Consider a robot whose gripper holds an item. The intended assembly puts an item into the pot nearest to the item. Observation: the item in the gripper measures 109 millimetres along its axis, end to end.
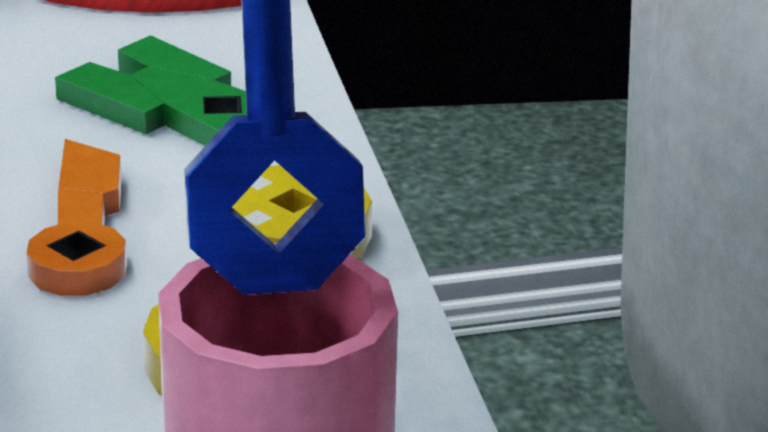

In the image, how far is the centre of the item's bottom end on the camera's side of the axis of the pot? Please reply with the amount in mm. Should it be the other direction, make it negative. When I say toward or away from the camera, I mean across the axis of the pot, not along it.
-0.1
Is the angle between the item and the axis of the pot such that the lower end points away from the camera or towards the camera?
towards
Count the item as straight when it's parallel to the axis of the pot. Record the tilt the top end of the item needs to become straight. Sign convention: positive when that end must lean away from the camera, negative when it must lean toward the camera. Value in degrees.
-17°
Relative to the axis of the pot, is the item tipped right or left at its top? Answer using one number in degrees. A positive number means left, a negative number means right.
+2
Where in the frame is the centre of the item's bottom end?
(278, 288)
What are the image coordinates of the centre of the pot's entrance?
(278, 301)
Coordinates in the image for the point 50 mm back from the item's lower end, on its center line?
(267, 33)
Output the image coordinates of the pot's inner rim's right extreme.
(377, 301)
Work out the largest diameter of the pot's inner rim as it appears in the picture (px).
198 px
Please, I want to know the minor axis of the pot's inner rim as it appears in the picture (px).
104 px
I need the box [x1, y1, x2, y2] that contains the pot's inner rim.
[179, 251, 377, 356]
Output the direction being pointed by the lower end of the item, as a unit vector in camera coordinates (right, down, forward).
[0.03, 0.98, 0.22]
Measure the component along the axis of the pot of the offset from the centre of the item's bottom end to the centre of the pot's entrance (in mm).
3.1 mm
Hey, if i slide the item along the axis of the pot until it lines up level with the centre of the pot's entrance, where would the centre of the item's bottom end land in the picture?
(278, 301)
